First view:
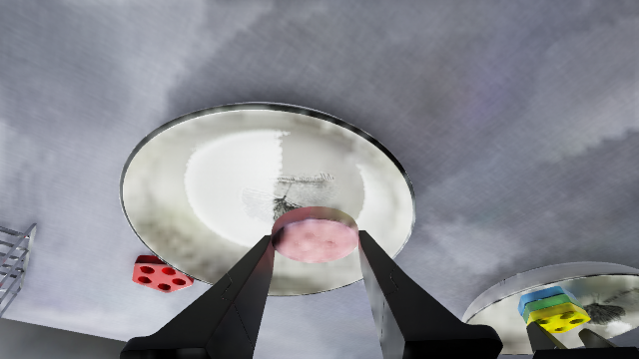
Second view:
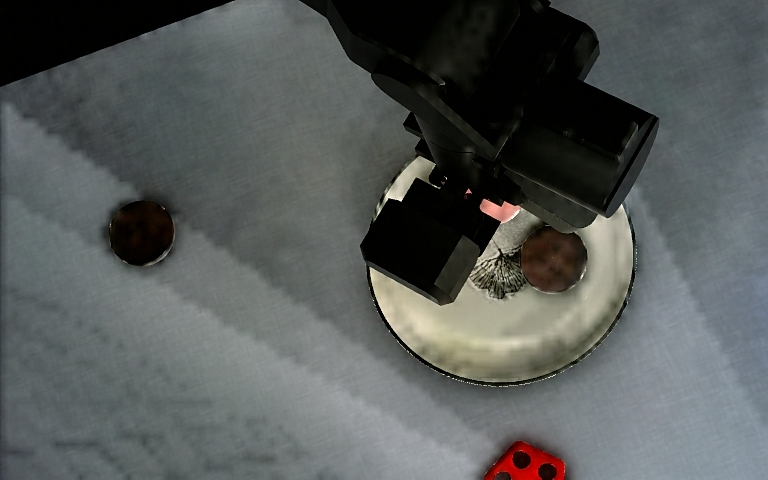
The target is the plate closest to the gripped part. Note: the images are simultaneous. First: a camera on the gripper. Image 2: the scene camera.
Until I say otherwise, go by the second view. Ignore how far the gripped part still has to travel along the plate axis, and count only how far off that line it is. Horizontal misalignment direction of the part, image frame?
left

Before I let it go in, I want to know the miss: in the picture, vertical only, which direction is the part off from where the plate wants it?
Up

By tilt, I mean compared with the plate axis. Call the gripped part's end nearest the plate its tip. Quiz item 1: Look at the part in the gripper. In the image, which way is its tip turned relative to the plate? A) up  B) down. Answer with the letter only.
A

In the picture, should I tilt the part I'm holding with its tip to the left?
No

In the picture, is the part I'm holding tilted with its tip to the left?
Yes

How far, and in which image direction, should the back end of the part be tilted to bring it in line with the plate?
4.5° to the left
